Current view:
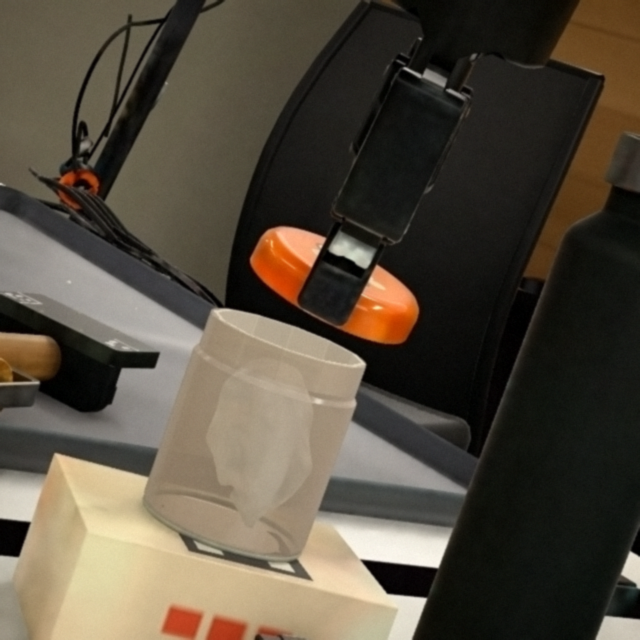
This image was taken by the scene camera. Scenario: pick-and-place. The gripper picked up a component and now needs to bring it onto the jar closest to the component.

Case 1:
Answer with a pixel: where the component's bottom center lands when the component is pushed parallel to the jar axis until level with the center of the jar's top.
(312, 342)

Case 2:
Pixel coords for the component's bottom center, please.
(328, 298)

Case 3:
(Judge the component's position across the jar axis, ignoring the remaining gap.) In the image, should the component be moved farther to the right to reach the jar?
No

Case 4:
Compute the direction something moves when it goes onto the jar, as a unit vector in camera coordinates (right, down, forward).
[-0.33, 0.93, 0.14]

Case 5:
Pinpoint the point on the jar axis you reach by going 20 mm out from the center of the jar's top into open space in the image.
(306, 291)

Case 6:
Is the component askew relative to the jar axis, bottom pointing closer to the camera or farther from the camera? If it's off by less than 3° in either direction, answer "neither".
Farther

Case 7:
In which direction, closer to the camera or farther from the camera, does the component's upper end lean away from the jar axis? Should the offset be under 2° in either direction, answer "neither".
Closer

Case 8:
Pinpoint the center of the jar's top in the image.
(289, 337)

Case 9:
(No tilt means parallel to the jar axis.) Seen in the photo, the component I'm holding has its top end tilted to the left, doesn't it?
No

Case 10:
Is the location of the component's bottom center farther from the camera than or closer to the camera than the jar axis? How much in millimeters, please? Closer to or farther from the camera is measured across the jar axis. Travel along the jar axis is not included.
Unclear from this view: probably between 1 mm farther and 13 mm farther. I'd look again from closer, or from another side.

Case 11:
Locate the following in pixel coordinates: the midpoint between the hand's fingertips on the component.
(319, 309)

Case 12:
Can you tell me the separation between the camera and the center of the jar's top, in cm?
73.2 cm

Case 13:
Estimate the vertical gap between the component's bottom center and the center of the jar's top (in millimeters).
19 mm

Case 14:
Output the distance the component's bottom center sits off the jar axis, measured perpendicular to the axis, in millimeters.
12 mm
